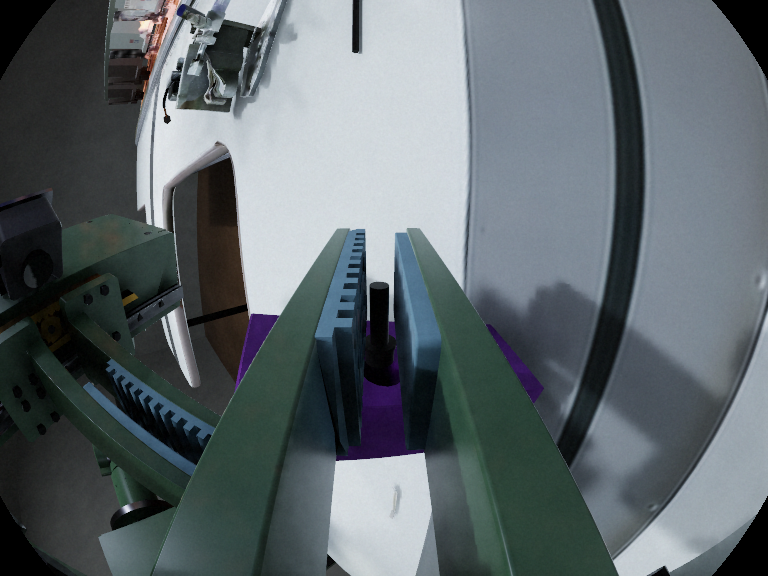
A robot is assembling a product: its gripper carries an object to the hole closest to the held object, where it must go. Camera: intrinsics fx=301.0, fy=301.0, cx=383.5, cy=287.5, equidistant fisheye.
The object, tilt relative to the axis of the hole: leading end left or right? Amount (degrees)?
right, 12 degrees
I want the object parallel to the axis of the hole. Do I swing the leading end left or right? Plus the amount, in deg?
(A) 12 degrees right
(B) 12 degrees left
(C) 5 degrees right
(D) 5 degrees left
B
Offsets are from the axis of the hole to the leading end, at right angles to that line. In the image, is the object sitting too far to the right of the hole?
No
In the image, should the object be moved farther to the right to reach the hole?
Yes
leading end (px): (379, 359)
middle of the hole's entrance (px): (382, 370)
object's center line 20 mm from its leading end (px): (379, 296)
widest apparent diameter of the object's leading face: 29 px
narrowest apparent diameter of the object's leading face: 17 px
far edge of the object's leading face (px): (381, 350)
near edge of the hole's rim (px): (378, 385)
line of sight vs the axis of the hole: 49 degrees
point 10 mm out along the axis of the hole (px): (389, 344)
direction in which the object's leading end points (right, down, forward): [-0.01, 0.92, 0.40]
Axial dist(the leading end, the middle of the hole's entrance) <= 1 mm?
no
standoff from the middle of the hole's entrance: 4 mm
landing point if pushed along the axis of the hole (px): (376, 369)
